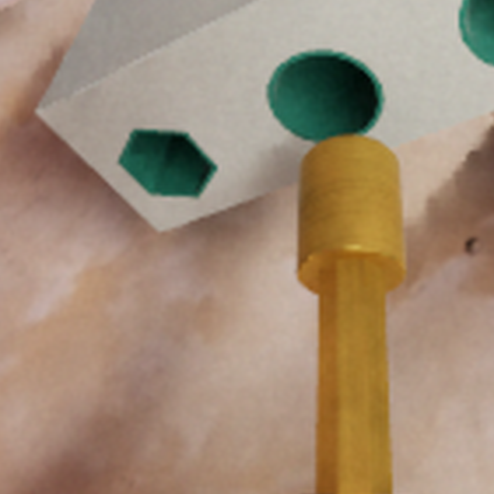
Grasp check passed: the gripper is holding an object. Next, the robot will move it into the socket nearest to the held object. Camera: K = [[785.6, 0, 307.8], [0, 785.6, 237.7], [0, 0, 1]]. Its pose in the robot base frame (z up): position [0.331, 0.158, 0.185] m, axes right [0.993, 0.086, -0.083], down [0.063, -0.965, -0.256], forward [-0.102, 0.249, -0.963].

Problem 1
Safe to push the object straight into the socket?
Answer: No. Swing the object's back end 6.4 degrees to the left and 10.1 degrees nearer to the camera, pivoting on its leading end. Move the object 6 mm to the left and 1 mm nearer to the camera. Then slide it straight in.
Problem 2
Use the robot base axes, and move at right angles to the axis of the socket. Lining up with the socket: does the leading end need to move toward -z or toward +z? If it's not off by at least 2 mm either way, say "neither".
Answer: neither
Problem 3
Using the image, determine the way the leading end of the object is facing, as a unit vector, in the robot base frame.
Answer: [-0.09, 0.96, -0.28]
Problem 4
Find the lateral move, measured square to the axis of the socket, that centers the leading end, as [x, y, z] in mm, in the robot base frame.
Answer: [-5.5, 0.7, 1.3]
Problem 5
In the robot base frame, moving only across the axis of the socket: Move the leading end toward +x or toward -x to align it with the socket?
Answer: -x
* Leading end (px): (349, 161)
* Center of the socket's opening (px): (325, 99)
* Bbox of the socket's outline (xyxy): [272, 55, 377, 139]
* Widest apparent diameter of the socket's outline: 106 px
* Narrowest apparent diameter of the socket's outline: 83 px
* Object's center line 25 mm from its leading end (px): (351, 293)
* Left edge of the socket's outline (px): (272, 92)
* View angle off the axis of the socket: 38.8 degrees
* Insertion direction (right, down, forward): [0.11, -0.74, 0.66]
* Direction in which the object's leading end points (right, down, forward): [0.02, -0.86, 0.51]
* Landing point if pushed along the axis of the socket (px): (355, 107)
